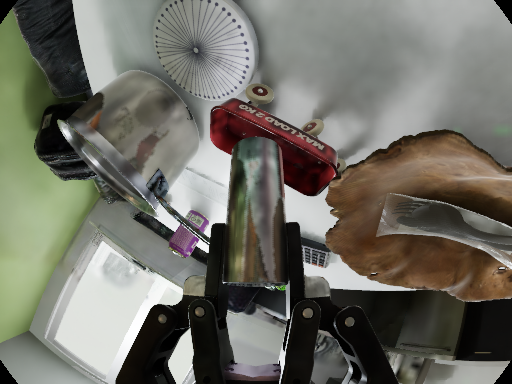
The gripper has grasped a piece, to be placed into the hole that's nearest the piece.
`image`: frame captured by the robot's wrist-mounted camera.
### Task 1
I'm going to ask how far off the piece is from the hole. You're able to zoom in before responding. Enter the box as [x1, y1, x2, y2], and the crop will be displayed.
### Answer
[110, 0, 410, 300]
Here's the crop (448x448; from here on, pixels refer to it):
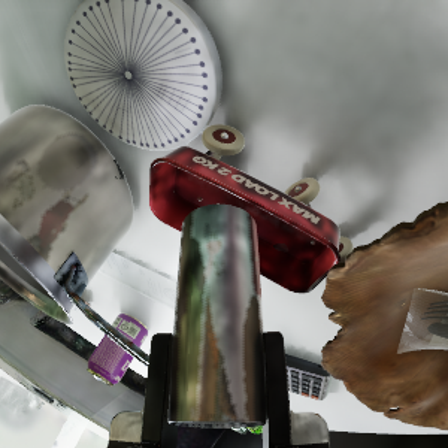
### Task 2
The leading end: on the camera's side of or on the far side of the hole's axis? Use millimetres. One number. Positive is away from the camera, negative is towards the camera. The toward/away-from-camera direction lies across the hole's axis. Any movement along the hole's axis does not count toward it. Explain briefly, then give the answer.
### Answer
Leading end at (219, 228), hole at (234, 231)
Gap along the axis ≈ 11.3 mm
Pushed straight in, it lands at (230, 212)
Its miss has a component of 13.7 px towards the camera
Scale that way ≈ 1.32 px/mm
Offset = 13.7 / 1.32 = 10.4 mm
Answer: -10.4
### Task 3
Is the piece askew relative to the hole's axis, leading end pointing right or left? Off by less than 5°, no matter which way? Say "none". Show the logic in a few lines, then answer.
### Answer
Leading end at (219, 228)
50 mm back along its center line: (218, 339)
If it were straight, that would be at (158, 324)
The difference has a component of 58.7 px right
At about 2.8 px/mm, that's 58.7 / 2.8 = 21.0 mm
Its rear end leans asin(21.0 / 50) = 25° that way, so its leading end points left
Answer: Left
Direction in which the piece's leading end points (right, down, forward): [0.01, -0.87, 0.48]
